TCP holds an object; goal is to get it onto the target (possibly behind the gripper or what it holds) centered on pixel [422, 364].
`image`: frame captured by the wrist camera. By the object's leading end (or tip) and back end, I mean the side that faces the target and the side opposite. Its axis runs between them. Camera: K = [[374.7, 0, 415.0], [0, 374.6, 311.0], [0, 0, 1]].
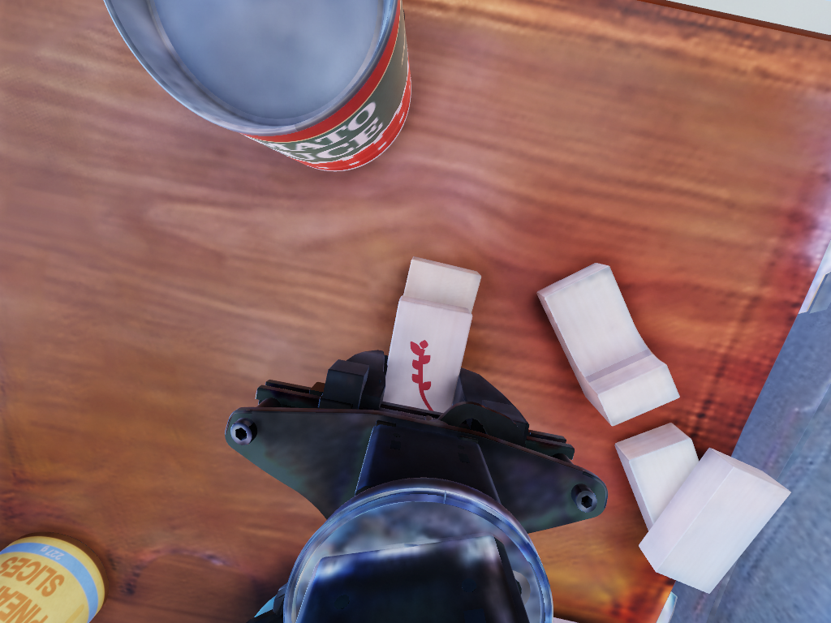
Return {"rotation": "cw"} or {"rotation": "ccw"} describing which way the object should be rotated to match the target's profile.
{"rotation": "cw"}
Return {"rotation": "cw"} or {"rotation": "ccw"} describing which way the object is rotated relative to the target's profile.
{"rotation": "ccw"}
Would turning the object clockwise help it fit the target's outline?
Yes.
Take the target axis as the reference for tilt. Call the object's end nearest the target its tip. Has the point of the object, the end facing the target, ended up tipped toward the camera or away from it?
Away from it
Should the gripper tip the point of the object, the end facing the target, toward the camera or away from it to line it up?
Toward the camera
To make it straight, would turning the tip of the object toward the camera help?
Yes
